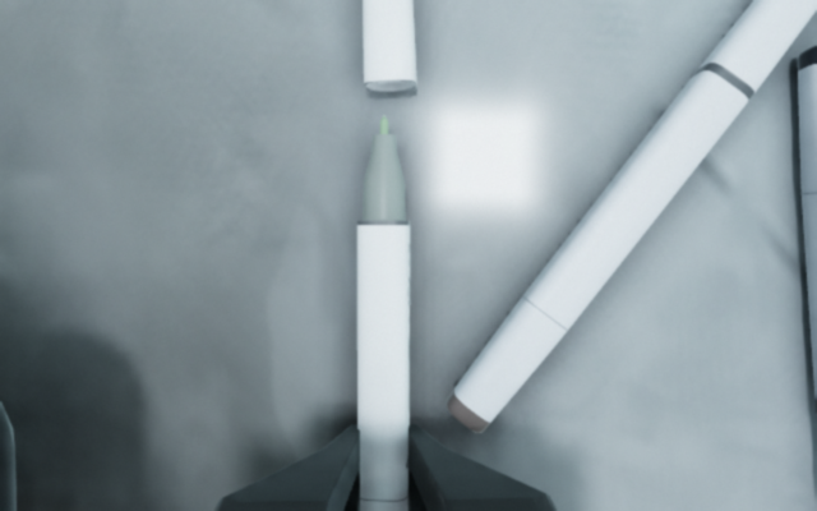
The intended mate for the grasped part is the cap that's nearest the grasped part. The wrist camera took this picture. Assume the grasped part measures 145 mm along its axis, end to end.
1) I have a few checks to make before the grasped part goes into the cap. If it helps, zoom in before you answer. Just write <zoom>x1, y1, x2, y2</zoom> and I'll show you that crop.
<zoom>300, 60, 510, 270</zoom>
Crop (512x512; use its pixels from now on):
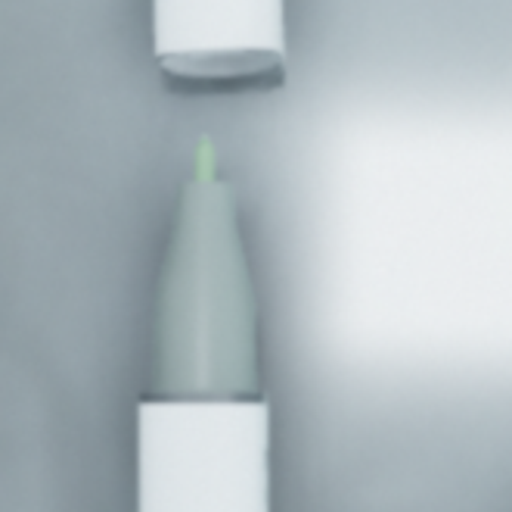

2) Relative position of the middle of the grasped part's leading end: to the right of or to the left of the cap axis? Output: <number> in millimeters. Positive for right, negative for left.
-2.1

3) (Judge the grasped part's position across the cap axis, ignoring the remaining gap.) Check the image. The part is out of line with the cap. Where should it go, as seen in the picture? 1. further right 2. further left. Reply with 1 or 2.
1

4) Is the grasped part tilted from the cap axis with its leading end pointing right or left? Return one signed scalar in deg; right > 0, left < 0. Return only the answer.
2

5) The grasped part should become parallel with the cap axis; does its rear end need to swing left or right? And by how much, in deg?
Right, 2 degrees
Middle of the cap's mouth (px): (221, 65)
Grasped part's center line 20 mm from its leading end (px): (204, 308)
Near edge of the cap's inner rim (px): (221, 52)
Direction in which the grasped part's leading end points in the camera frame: [0.00, -1.00, -0.05]

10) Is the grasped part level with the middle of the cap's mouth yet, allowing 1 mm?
No
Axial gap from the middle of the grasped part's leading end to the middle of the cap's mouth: 7.6 mm
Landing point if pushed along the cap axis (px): (202, 65)
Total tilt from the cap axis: 2 degrees
